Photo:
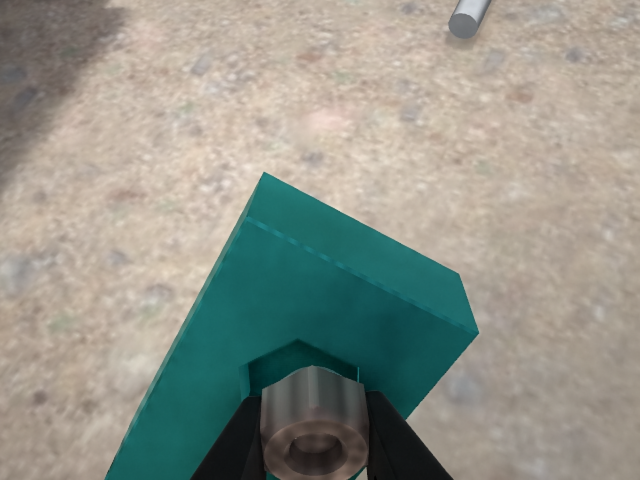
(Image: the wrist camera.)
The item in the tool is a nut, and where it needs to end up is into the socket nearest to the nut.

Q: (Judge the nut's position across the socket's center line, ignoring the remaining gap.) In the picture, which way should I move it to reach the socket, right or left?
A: left

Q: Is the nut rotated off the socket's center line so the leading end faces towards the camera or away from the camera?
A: towards

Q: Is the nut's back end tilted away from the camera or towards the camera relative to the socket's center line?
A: away

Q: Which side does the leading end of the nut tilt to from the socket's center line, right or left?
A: left

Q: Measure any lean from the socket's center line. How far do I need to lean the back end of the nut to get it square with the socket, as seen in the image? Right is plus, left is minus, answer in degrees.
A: -6°

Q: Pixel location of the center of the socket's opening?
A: (299, 394)

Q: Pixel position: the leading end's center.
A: (313, 390)

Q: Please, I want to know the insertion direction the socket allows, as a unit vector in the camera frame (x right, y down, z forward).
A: [0.05, -0.45, 0.89]

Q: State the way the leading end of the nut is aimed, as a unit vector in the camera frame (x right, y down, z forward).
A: [-0.04, -0.52, 0.86]

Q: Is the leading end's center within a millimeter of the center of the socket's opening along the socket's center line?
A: yes

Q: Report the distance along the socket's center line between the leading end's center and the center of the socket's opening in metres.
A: 0.0008 m

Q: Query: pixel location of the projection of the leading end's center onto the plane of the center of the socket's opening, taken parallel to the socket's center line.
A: (313, 387)
